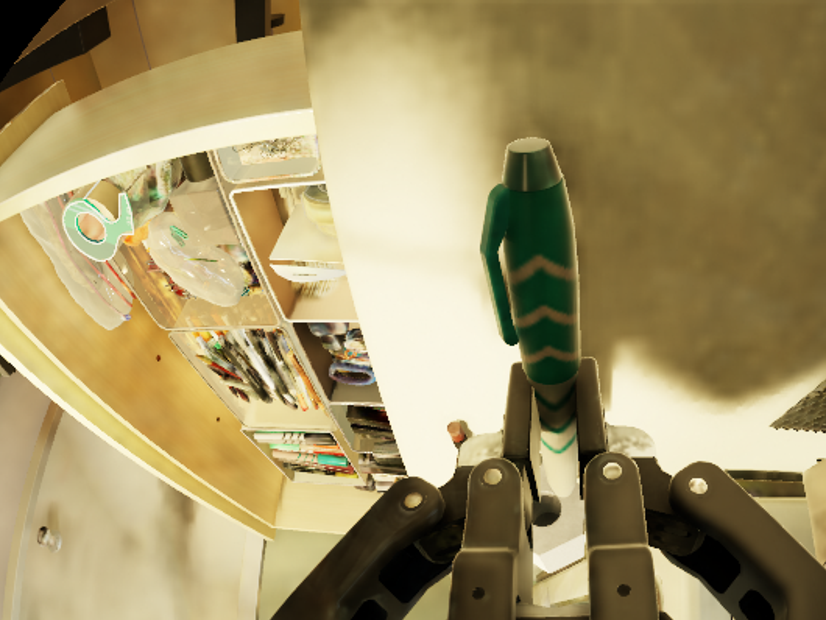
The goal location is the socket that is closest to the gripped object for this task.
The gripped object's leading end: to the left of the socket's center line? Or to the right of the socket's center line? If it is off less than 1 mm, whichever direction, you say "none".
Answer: right

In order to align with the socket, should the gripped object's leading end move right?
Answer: no

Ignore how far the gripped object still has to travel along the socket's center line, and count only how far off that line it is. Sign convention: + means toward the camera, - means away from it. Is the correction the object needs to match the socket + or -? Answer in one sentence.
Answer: The correction is +.

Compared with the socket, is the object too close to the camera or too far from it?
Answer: Too far

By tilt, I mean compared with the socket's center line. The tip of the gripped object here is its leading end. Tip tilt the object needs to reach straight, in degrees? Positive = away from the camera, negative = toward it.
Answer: +6°

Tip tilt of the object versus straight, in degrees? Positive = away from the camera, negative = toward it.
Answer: -6°
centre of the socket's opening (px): (542, 508)
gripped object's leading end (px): (563, 488)
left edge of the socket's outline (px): (524, 512)
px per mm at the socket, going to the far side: 2.1
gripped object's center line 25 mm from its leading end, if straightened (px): (560, 468)
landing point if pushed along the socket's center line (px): (565, 500)
